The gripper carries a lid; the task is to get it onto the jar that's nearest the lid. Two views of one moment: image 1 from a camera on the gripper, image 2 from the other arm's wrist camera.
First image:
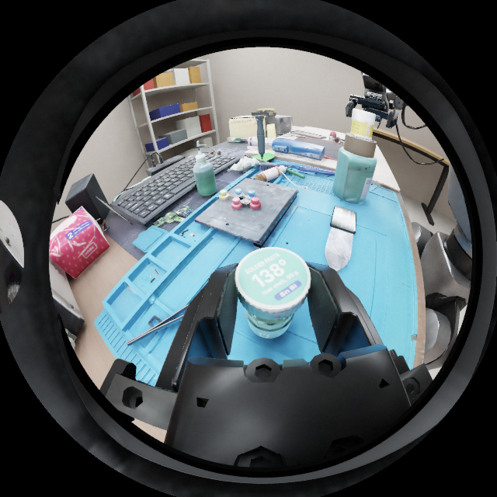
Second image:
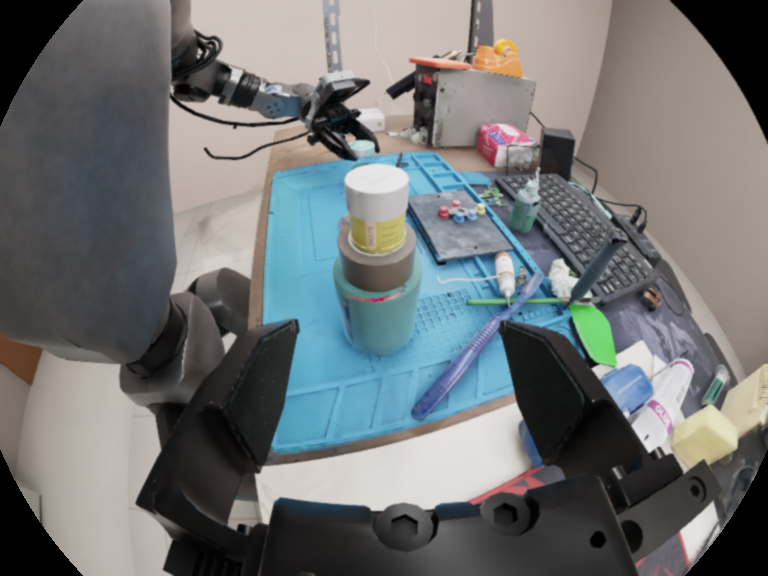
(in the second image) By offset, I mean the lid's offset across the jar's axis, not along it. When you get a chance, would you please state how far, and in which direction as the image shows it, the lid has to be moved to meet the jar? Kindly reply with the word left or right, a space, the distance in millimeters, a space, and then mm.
right 2 mm
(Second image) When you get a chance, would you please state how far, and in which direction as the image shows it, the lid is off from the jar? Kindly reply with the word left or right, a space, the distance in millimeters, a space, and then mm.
left 2 mm
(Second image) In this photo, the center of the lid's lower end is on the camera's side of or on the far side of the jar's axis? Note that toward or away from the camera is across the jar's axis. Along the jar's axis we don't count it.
far side
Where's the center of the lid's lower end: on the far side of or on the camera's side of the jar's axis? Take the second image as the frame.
far side
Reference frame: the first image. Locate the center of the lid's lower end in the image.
(272, 287)
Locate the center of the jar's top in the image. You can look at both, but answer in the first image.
(270, 302)
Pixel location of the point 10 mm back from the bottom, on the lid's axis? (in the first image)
(273, 276)
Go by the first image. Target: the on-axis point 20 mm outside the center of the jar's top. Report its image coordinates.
(271, 287)
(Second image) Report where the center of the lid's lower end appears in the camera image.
(361, 152)
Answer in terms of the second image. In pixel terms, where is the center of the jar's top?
(363, 167)
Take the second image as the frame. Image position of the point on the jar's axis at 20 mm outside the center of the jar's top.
(362, 155)
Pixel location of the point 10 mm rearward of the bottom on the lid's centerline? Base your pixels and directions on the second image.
(361, 146)
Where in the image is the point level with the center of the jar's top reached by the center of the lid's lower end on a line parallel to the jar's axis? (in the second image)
(362, 167)
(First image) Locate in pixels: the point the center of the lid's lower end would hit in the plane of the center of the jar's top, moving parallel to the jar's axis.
(270, 306)
